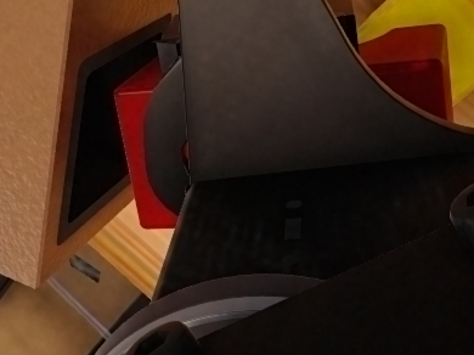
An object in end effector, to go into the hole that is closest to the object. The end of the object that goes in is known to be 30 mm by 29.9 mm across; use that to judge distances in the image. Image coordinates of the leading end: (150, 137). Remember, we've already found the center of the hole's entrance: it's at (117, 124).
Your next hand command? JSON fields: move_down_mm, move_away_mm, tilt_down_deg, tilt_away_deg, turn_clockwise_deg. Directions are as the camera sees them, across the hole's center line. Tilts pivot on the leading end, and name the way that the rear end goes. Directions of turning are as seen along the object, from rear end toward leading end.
{"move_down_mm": -0.2, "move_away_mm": 0.6, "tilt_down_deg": 22, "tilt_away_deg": 5, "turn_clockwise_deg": -2}
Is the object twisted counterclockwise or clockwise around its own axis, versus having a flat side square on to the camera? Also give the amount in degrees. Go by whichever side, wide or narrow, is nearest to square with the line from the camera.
Counterclockwise, 18.4°
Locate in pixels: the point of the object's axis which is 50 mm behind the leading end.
(391, 121)
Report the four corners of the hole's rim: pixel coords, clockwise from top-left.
(87, 74), (163, 30), (140, 163), (67, 226)
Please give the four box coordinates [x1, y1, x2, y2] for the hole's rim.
[67, 30, 163, 226]
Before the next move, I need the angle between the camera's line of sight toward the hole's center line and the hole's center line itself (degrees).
68.6°
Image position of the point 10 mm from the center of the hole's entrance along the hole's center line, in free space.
(159, 139)
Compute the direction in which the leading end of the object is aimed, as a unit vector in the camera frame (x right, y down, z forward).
[-0.95, 0.06, 0.31]
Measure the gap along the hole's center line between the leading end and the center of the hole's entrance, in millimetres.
8.1 mm
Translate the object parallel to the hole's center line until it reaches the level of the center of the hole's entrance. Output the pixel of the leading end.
(116, 124)
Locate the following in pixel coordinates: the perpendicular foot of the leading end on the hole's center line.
(151, 136)
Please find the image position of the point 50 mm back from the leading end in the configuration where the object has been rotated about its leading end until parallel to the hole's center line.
(378, 219)
